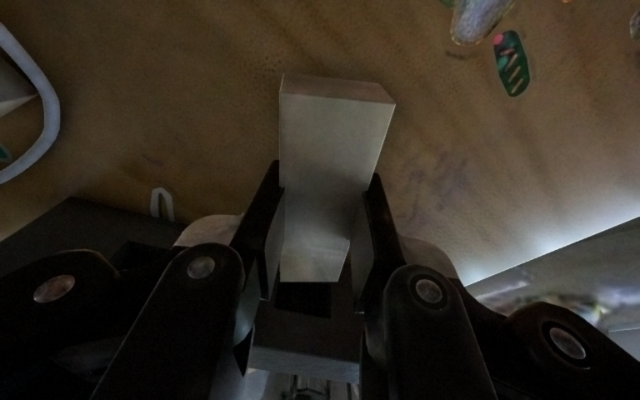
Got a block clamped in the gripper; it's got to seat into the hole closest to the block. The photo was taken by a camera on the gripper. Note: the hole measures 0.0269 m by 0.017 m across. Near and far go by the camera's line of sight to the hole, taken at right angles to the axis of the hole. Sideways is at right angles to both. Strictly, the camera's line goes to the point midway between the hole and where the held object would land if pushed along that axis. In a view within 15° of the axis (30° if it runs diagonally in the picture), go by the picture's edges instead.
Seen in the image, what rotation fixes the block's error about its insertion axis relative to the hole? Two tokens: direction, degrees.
clockwise 7
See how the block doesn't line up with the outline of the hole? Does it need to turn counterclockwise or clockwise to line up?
clockwise
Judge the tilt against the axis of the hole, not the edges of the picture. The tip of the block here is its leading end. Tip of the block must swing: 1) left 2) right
1
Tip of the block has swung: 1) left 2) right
2
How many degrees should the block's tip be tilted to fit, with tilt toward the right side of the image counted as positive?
-10°
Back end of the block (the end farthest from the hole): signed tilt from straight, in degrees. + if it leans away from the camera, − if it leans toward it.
-8°
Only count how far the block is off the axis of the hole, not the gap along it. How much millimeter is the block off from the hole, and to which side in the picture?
4.4 mm to the left
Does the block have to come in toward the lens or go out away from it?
in
